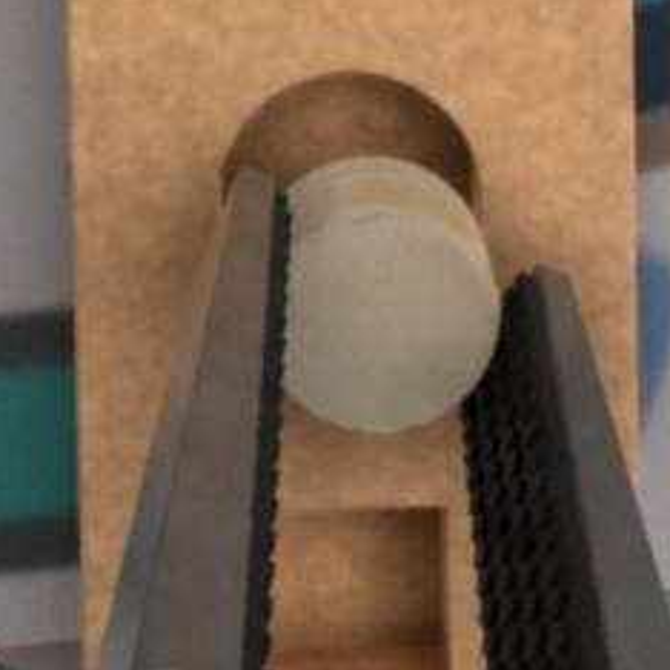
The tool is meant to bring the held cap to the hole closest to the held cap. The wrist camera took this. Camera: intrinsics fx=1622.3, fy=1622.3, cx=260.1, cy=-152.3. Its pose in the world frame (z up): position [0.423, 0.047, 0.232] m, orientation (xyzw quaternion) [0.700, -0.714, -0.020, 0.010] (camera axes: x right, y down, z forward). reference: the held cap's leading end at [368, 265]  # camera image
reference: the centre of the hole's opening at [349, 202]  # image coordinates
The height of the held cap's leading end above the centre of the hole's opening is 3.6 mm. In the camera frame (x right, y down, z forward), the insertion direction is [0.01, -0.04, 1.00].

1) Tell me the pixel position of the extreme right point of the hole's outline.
[481, 181]
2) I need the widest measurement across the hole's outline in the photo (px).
266 px
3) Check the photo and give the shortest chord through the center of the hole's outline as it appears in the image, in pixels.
261 px
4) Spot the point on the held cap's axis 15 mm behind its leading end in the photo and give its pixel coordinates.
[379, 317]
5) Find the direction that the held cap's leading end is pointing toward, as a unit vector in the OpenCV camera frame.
[-0.03, -0.17, 0.99]
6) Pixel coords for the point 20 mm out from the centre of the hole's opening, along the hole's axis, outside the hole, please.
[356, 246]
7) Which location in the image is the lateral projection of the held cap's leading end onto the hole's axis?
[350, 210]
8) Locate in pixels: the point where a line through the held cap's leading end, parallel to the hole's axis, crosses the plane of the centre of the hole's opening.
[367, 256]
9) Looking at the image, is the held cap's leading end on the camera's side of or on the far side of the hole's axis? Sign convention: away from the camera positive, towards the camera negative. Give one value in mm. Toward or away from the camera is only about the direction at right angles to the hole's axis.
+7
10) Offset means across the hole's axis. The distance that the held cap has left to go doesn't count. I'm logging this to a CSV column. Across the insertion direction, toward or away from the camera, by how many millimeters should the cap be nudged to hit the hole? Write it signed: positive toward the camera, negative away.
7
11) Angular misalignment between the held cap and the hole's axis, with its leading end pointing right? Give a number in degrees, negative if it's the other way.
-1
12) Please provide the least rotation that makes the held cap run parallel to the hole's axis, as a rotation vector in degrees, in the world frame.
[-2, 7, 0]
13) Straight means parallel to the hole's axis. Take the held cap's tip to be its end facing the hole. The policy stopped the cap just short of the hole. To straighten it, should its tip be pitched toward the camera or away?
Its tip should be pitched away from the camera.
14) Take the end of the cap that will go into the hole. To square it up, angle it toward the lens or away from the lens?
Away from the lens
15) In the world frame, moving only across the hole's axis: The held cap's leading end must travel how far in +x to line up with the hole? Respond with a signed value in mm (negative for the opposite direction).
+7
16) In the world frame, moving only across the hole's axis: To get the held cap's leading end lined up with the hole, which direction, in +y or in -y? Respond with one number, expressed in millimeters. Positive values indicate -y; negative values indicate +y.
-2
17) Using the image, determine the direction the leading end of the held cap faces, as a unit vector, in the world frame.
[0.13, 0.04, -0.99]
